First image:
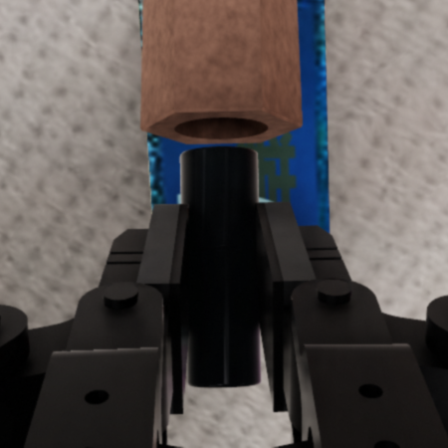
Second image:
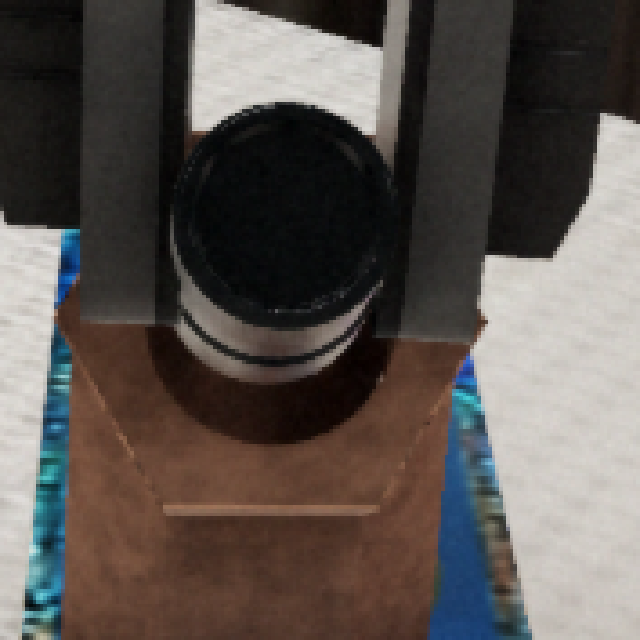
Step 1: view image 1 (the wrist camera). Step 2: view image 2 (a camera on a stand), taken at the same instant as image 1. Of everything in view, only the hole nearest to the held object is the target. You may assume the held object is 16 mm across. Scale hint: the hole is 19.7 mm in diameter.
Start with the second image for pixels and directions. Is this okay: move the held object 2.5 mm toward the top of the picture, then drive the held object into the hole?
Not yet. That move goes the wrong way. Shift the held object 2.5 mm toward the bottom of the picture. Then guide it straight in.
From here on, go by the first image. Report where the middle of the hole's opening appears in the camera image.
(221, 129)
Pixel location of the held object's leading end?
(218, 153)
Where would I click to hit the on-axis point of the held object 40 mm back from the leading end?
(223, 361)
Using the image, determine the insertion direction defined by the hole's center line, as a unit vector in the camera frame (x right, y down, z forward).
[-0.01, -0.95, 0.31]
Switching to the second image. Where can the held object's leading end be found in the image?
(266, 279)
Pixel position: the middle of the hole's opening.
(271, 319)
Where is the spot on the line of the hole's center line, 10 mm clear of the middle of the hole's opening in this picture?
(274, 307)
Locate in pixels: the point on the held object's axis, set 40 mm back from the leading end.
(283, 222)
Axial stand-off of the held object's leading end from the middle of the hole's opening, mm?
5.8 mm
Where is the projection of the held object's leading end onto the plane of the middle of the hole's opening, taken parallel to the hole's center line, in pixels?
(265, 286)
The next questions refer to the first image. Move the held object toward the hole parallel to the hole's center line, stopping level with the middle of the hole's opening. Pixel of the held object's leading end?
(218, 126)
